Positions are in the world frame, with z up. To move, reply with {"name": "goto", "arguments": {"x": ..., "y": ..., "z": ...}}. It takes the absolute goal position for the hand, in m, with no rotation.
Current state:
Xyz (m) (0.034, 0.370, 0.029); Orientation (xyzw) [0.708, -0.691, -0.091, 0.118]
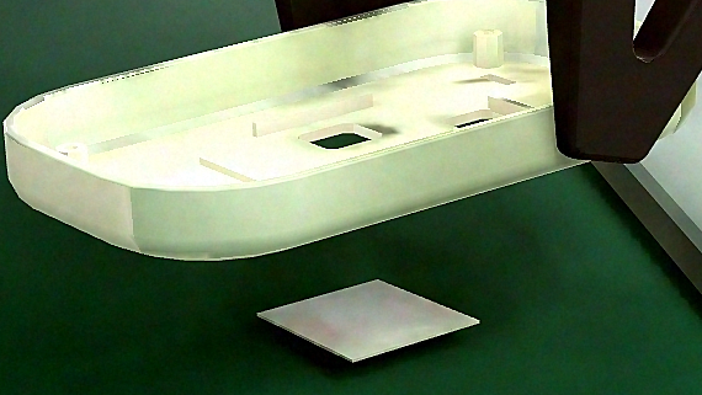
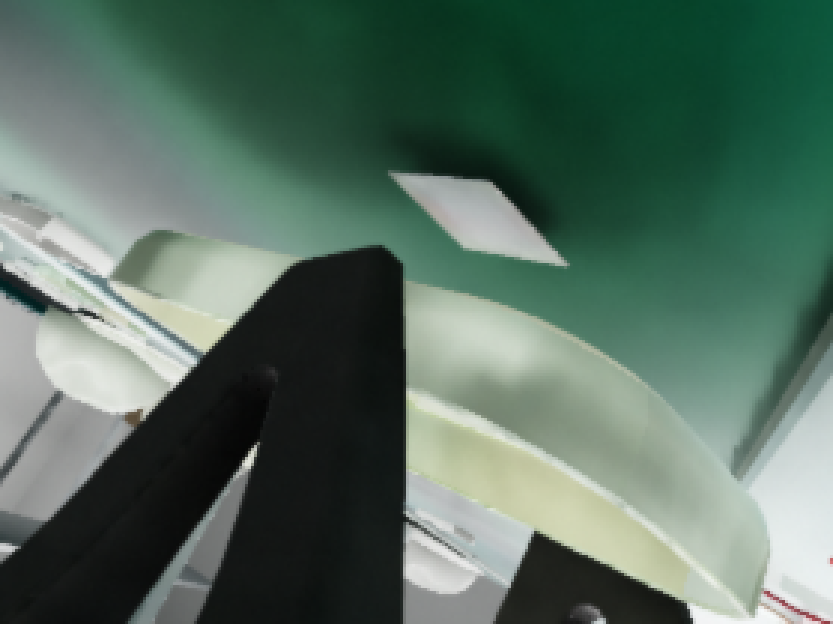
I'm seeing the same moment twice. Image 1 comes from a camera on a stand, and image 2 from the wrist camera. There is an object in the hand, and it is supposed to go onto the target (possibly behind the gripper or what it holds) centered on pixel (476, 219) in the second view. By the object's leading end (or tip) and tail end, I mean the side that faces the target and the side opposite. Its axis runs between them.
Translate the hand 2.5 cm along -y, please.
{"name": "goto", "arguments": {"x": 0.034, "y": 0.345, "z": 0.029}}
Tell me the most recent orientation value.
[0.708, -0.691, -0.091, 0.118]
